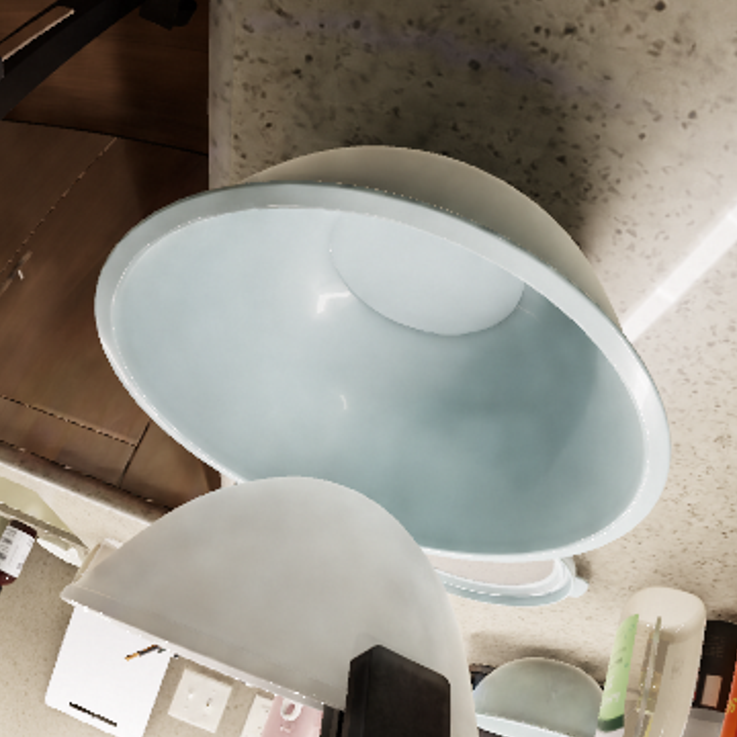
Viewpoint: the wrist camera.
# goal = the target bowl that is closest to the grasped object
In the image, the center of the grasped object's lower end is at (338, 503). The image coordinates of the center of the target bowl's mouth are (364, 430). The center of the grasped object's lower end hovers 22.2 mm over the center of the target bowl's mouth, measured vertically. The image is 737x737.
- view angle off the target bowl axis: 62°
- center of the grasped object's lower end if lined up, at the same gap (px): (340, 491)
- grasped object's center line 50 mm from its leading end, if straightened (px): (281, 652)
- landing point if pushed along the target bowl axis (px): (360, 444)
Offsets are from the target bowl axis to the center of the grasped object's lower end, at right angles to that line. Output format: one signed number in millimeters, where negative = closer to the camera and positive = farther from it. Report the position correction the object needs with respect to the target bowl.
-10
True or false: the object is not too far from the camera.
False
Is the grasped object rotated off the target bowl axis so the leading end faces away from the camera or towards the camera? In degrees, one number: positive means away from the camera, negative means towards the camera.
-1
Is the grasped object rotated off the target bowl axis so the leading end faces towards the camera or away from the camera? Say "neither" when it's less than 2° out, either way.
neither
